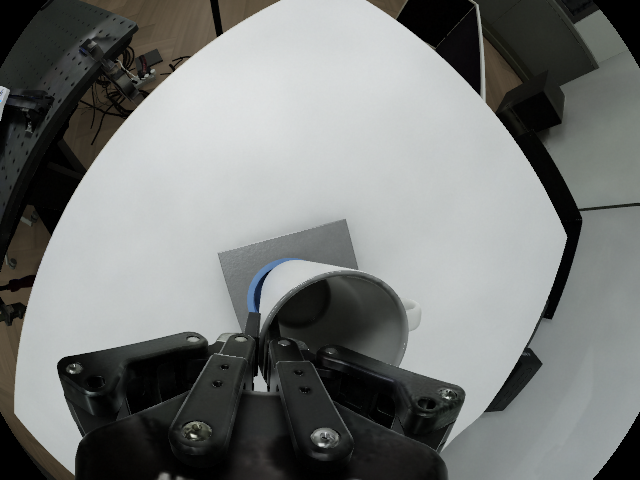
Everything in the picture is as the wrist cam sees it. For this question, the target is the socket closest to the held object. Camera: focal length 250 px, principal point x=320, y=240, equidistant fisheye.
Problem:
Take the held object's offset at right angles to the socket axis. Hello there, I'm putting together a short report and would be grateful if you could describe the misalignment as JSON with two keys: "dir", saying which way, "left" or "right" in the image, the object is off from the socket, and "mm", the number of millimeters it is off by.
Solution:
{"dir": "right", "mm": 5}

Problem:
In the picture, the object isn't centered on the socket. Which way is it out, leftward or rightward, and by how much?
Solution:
Rightward, 5 mm

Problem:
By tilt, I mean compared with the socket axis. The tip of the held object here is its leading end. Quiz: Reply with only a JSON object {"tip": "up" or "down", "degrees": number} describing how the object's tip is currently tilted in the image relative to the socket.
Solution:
{"tip": "up", "degrees": 2}

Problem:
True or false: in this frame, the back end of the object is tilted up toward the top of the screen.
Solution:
False

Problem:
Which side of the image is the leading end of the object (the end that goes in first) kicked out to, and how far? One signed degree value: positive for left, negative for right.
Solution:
4°

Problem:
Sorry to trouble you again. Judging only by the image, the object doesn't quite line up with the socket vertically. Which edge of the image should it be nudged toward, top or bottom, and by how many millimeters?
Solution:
Bottom, 8 mm
